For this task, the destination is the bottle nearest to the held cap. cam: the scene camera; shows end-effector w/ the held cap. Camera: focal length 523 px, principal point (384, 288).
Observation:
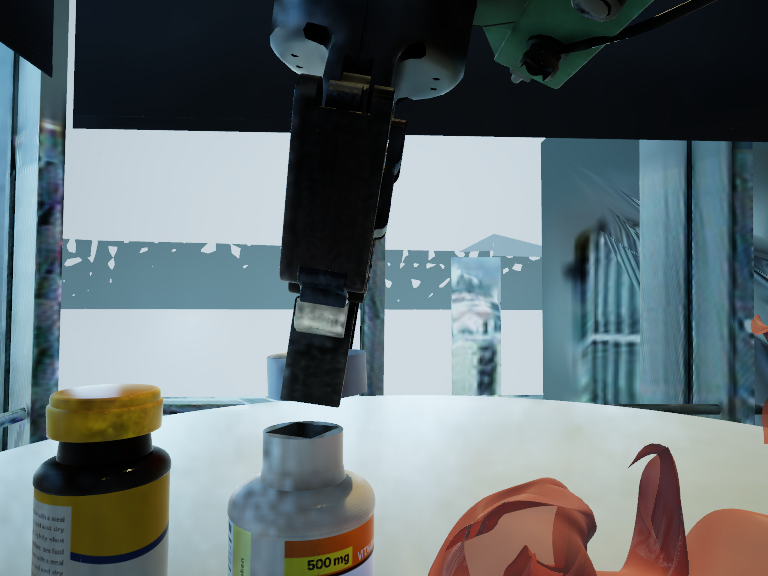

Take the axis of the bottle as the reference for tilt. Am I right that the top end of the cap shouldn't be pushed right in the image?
No
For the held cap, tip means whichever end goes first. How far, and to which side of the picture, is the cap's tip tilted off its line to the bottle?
3° to the right
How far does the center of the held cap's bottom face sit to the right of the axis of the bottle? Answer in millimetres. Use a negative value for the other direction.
6
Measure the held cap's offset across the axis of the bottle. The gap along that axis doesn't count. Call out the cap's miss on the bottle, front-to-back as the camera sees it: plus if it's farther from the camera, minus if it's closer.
+5 mm
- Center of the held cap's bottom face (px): (318, 392)
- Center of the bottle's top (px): (303, 429)
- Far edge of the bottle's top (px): (303, 421)
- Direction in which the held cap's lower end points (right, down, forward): [0.05, 1.00, -0.04]
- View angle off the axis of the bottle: 77°
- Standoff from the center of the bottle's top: 14 mm
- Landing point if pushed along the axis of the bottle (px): (317, 426)
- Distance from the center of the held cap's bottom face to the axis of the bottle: 7 mm
